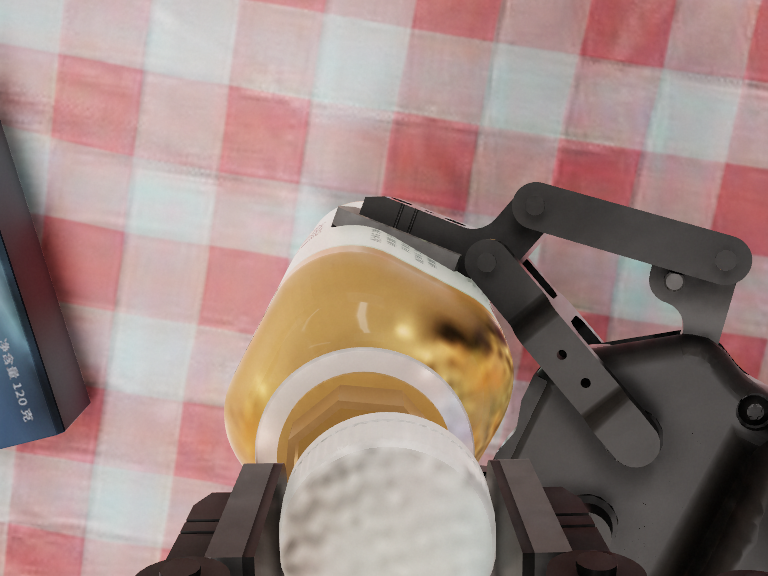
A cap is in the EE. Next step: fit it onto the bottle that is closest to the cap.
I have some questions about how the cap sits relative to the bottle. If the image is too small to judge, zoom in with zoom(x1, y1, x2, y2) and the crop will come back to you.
zoom(190, 196, 570, 576)
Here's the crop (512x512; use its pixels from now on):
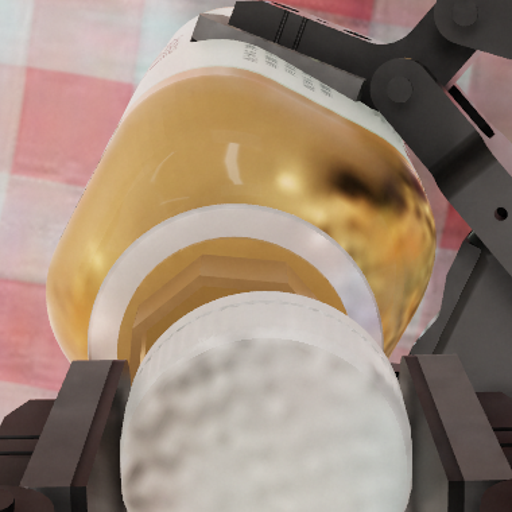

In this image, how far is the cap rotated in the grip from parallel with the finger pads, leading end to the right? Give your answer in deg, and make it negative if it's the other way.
0

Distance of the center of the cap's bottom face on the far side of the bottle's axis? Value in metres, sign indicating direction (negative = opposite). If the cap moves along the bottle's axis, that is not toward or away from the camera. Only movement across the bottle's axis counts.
+0.0028

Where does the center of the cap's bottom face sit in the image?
x=265, y=423

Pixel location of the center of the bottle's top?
x=233, y=379

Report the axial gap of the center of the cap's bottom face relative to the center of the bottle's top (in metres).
0.0072

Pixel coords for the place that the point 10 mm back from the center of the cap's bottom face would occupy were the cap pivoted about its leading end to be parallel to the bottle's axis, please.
x=265, y=458
